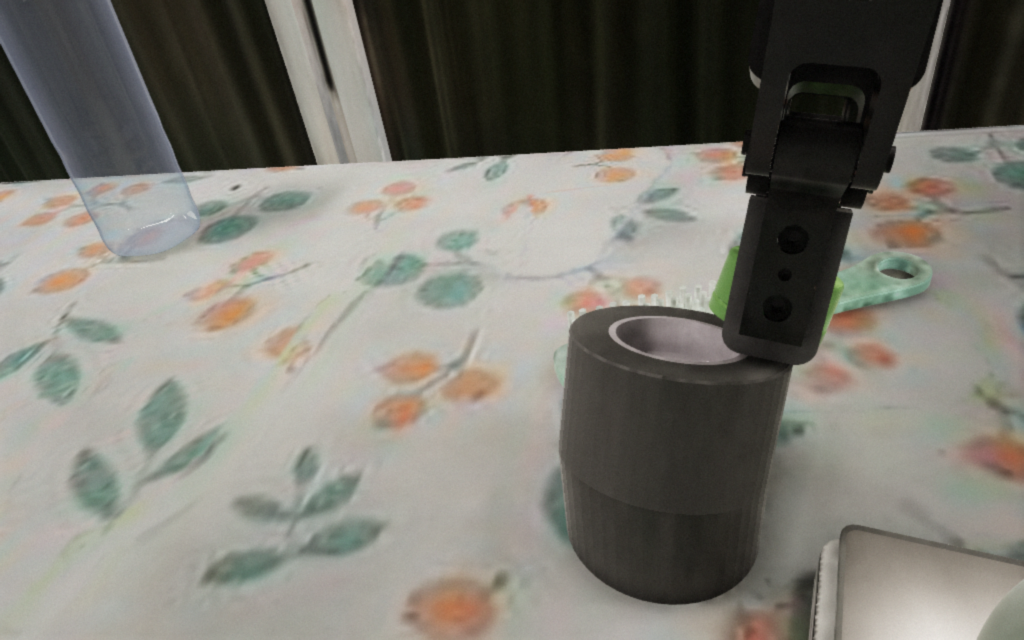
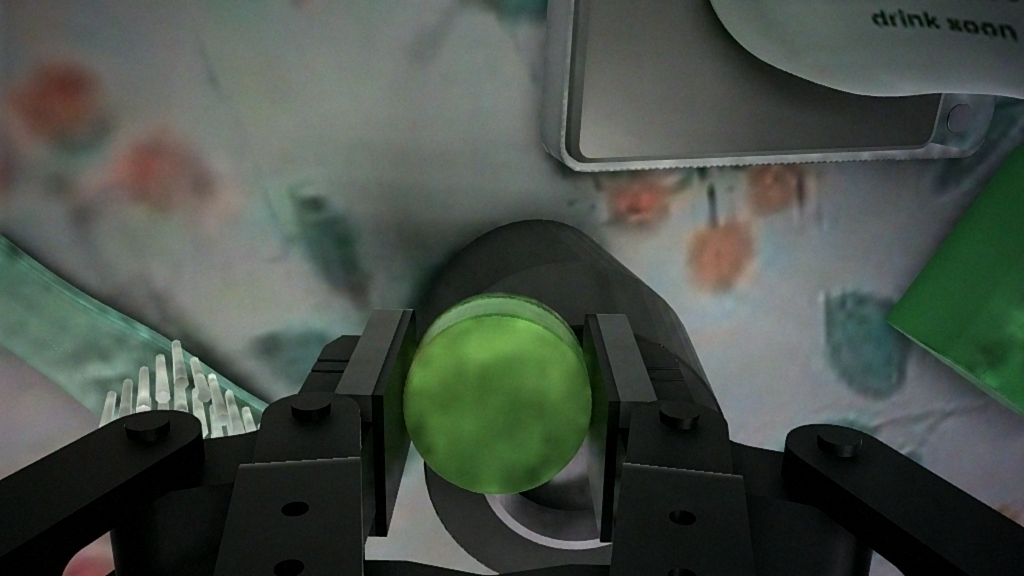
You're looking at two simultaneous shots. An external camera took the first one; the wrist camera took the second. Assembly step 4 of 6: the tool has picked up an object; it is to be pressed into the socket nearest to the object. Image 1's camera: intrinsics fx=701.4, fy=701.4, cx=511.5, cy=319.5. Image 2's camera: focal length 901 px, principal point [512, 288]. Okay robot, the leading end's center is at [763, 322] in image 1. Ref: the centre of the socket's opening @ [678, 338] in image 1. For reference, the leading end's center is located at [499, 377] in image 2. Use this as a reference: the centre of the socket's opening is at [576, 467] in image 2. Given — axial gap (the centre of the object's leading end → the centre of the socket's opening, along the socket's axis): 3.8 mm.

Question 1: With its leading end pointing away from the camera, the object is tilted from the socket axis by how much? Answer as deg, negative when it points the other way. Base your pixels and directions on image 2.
10
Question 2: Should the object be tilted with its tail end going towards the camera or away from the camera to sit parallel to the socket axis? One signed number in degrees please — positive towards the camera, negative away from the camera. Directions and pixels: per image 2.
-10
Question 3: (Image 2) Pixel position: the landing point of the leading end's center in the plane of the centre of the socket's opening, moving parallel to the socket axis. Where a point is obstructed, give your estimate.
[500, 368]
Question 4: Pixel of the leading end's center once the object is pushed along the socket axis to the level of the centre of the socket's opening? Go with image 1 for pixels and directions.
[761, 335]
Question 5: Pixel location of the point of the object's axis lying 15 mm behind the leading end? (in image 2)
[497, 404]
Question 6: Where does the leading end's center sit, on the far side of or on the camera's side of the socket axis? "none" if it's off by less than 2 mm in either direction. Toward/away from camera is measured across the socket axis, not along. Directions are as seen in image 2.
Camera's side
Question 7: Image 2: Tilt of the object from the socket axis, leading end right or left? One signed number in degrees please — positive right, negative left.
0
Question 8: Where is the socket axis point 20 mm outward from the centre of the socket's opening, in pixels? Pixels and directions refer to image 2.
[584, 532]
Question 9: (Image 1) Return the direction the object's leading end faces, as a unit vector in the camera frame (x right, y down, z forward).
[-0.23, 0.90, 0.37]
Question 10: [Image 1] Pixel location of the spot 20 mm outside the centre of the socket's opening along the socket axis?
[689, 263]
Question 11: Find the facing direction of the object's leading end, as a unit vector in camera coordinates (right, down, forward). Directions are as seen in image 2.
[0.01, -0.18, 0.98]
